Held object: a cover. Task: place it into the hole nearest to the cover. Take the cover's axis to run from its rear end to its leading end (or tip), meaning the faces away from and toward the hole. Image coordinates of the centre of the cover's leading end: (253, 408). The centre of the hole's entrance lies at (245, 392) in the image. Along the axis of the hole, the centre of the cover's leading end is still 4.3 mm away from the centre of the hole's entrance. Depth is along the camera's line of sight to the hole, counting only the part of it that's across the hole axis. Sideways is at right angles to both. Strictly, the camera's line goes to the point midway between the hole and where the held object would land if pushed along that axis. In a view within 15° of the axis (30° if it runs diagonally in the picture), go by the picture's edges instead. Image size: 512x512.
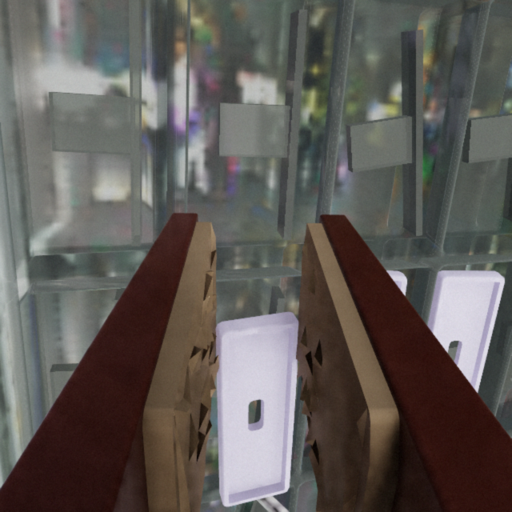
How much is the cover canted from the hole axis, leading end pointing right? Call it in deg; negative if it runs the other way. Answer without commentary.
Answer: +3.7

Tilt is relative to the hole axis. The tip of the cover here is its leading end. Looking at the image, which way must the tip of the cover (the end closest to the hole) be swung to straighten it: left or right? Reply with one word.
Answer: left

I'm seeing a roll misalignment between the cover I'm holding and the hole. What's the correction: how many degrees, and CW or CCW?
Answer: 4.4° CW

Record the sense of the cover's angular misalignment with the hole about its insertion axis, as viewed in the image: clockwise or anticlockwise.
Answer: anticlockwise

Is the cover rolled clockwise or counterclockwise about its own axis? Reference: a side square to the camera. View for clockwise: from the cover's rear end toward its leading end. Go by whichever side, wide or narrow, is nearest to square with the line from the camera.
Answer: Clockwise

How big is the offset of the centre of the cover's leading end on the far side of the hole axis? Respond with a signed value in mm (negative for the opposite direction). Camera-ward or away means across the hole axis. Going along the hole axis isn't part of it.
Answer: 0

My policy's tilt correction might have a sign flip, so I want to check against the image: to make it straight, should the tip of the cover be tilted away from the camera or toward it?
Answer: The tip should be tilted away from the camera.

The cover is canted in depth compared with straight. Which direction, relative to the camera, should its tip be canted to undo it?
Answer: Away from the camera
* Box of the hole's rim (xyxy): [182, 275, 314, 499]
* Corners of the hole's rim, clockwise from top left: (185, 284), (314, 275), (293, 476), (182, 499)
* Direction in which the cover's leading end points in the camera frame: [-0.28, -0.43, 0.86]
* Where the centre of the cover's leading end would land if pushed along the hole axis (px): (245, 393)
